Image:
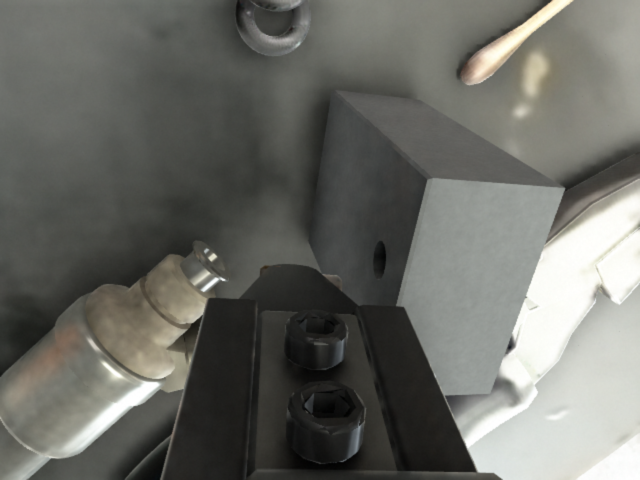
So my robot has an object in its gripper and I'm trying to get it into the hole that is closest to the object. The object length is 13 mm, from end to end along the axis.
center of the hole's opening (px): [379, 260]
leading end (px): [341, 287]
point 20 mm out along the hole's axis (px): [245, 255]
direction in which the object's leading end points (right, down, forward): [1.00, 0.04, 0.05]
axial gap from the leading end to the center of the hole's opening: 2.8 mm
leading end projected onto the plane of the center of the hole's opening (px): [358, 288]

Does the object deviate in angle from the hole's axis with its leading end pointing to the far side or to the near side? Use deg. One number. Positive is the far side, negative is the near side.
-12

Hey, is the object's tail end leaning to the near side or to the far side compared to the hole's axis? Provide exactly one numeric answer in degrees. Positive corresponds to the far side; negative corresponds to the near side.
12

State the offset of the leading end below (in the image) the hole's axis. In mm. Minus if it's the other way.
4.5

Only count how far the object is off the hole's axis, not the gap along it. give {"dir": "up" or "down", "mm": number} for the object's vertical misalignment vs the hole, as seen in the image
{"dir": "down", "mm": 4.5}

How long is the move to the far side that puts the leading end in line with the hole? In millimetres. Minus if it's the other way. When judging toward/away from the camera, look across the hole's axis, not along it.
-9.5

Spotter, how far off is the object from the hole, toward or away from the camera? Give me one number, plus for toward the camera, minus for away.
-9.5 mm
